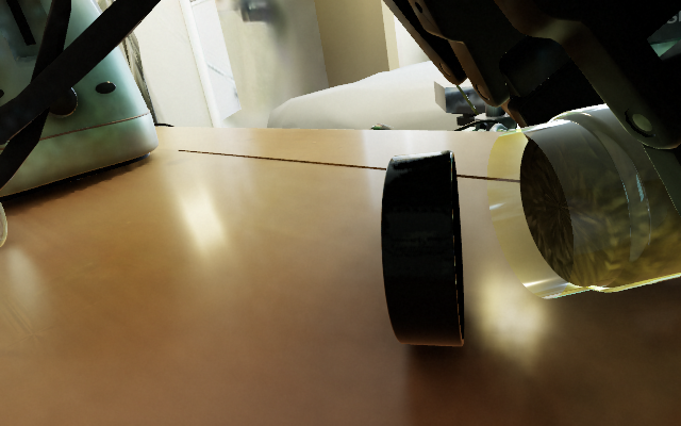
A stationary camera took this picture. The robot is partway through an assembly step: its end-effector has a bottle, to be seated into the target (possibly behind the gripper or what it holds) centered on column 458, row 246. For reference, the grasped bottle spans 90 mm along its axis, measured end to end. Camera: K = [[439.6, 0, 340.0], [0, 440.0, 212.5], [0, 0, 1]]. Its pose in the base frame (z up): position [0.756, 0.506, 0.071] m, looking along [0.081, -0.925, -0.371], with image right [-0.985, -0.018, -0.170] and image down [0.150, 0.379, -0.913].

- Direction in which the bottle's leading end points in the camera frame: [-0.98, 0.21, -0.04]
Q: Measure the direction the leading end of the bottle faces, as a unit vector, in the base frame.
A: [0.99, 0.13, -0.01]
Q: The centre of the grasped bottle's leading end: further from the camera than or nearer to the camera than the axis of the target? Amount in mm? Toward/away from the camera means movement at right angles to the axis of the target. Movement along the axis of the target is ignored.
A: Can't tell exactly from this view: probably between 3.0 mm further and 23.0 mm further. I'd look again from closer, or from another side.
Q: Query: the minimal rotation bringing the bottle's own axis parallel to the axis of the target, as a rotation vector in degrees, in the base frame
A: [0, -1, -21]
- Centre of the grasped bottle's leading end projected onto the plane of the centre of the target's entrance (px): (458, 217)
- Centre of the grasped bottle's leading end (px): (522, 214)
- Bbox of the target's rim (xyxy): [452, 155, 464, 340]
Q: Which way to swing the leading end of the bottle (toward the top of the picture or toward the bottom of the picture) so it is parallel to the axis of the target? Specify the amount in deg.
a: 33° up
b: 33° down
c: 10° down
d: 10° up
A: d
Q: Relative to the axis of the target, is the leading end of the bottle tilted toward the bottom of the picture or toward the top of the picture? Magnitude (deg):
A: Down, 10°
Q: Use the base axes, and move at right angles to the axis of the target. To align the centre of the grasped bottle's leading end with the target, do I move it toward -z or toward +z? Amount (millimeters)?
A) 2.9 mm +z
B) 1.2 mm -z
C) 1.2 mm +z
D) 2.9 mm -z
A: D
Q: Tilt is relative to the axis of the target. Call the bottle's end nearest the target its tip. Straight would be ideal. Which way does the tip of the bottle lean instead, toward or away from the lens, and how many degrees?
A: Toward the lens, 19°
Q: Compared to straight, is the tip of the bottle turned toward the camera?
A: Yes
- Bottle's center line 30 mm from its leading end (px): (643, 188)
